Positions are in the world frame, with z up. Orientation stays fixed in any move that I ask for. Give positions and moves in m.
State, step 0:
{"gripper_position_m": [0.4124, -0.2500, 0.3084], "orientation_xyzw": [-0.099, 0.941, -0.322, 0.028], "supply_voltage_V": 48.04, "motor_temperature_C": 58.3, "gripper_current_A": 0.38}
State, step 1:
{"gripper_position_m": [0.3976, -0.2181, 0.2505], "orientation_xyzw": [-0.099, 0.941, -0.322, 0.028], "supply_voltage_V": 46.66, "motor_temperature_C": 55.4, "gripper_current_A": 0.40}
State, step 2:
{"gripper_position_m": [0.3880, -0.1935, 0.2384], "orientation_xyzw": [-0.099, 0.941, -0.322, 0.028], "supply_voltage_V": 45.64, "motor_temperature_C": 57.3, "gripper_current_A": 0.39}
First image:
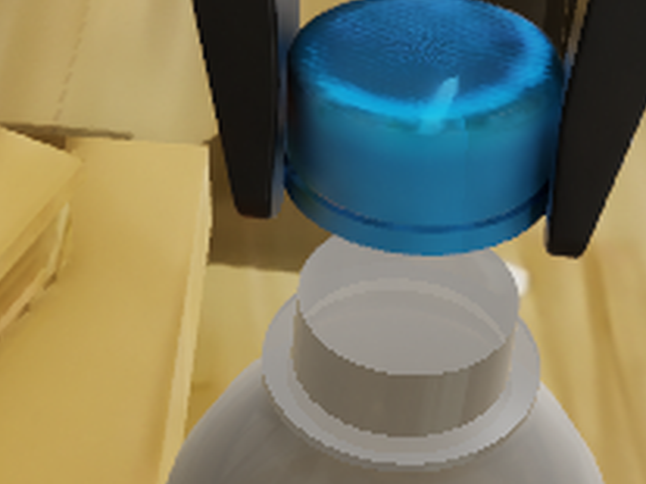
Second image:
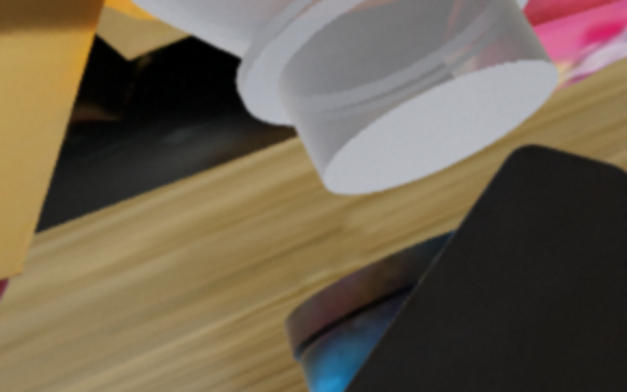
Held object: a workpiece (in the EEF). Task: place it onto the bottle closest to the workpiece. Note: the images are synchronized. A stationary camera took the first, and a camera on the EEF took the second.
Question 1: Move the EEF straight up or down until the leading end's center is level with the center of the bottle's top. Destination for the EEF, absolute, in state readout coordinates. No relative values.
[0.3880, -0.1935, 0.2250]
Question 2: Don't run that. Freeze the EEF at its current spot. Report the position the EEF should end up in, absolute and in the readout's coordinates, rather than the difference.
[0.3880, -0.1935, 0.2384]
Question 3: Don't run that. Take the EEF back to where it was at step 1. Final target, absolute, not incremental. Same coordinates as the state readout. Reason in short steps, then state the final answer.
Now at [0.3880, -0.1935, 0.2384]
Move by [0.0096, -0.0246, 0.0121]
x: 0.3880 + 0.0096 = 0.3976
y: -0.1935 - 0.0246 = -0.2181
z: 0.2384 + 0.0121 = 0.2505
=> [0.3976, -0.2181, 0.2505]
